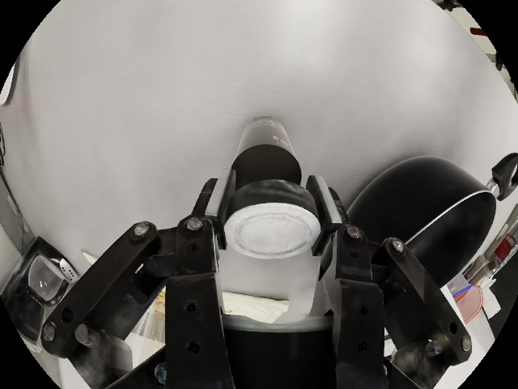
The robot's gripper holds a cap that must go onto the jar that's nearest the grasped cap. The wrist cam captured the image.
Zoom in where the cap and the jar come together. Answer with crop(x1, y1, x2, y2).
crop(190, 40, 390, 240)
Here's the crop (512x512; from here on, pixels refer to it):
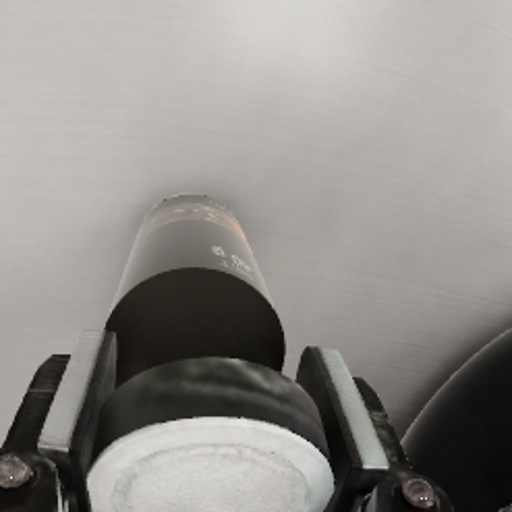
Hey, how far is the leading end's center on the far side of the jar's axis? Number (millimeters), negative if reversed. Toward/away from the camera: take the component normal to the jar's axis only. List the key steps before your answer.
Leading end at (208, 445), jar at (193, 355)
Gap along the axis ≈ 26.3 mm
Pushed straight on, it lands at (204, 369)
Its miss has a component of 14.0 px farther from the camera
Scale that way ≈ 3.97 px/mm
Offset = 14.0 / 3.97 = 3.5 mm
Answer: 3.5
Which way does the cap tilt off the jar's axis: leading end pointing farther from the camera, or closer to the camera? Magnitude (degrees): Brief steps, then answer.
If it were straight, the cap would be seen about 39° from end-on
It's seen about 51° from end-on
Its back end leans 51 - 39 = 12° farther from the camera, so its leading end points closer to the camera
Answer: 12 degrees closer
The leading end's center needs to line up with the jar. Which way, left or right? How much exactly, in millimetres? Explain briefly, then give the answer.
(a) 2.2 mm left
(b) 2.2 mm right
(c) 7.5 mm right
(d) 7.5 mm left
Leading end at (208, 445), jar at (193, 355)
Gap along the axis ≈ 26.3 mm
Pushed straight on, it lands at (204, 369)
Its miss has a component of 9.9 px right
Scale that way ≈ 4.57 px/mm
Offset = 9.9 / 4.57 = 2.2 mm
Answer: a
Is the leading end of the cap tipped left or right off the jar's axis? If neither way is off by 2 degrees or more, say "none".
none
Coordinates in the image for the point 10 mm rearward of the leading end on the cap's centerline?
(209, 492)
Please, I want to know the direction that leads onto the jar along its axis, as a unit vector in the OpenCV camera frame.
[0.02, -0.55, 0.83]
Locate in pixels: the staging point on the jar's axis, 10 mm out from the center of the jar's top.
(194, 379)
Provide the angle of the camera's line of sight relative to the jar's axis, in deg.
29
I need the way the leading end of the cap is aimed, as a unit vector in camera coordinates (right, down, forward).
[0.02, -0.71, 0.71]
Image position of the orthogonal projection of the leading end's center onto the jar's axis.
(195, 429)
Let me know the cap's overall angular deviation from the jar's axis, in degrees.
11
